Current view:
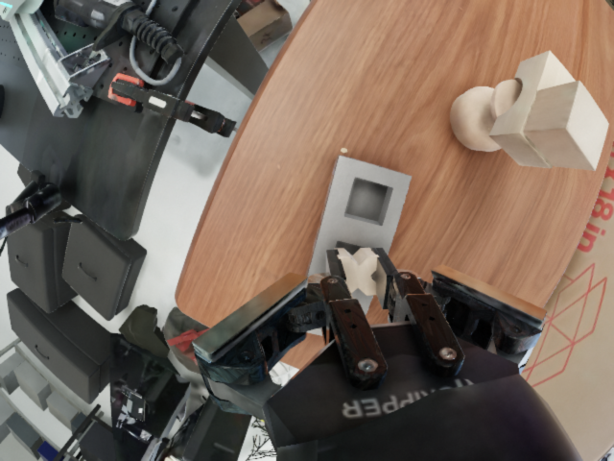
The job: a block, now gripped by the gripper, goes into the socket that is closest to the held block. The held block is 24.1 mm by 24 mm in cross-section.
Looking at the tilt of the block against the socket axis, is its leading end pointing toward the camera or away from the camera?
away
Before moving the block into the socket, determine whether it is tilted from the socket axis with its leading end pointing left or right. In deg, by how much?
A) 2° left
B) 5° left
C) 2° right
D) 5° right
B
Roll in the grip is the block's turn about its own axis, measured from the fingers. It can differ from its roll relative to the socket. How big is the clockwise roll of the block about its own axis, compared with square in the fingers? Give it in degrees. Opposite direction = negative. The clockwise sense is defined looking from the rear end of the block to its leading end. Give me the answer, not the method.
1
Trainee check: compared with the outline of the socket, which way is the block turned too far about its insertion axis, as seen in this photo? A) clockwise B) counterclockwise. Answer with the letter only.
B
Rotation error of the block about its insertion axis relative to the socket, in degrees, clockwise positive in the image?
-15
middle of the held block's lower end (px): (351, 265)
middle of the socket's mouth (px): (350, 263)
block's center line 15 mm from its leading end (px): (355, 272)
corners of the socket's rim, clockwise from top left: (336, 240), (374, 249), (363, 284), (326, 276)
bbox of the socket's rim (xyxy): [326, 240, 374, 284]
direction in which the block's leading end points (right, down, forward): [0.00, -0.13, 0.99]
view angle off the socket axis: 21°
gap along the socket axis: 5 mm
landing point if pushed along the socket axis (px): (350, 262)
